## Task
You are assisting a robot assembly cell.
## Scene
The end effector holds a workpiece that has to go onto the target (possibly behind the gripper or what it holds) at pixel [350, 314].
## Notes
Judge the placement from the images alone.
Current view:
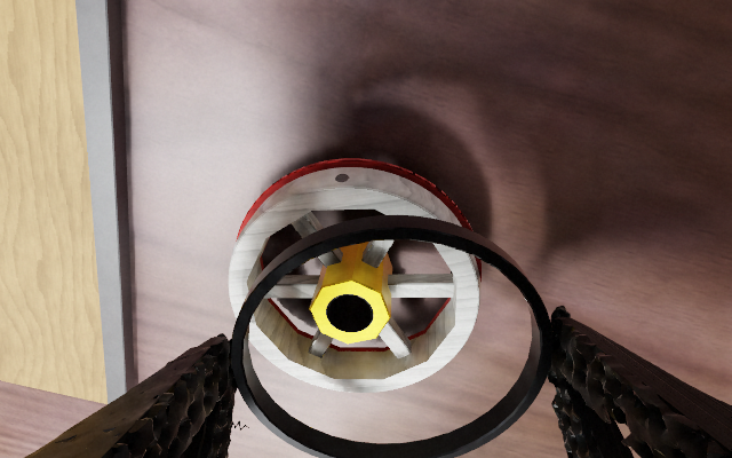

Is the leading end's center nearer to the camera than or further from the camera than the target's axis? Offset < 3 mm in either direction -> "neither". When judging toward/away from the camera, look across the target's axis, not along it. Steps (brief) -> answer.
Leading end at (389, 351), target at (350, 314)
Gap along the axis ≈ 6.6 mm
Pushed straight on, it lands at (390, 332)
Its miss has a component of 13.7 px further from the camera
Scale that way ≈ 3.14 px/mm
Offset = 13.7 / 3.14 = 4.4 mm
Final answer: Further
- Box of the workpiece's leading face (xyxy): [238, 214, 542, 448]
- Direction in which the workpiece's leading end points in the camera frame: [-0.01, -0.46, 0.89]
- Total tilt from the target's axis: 5 deg
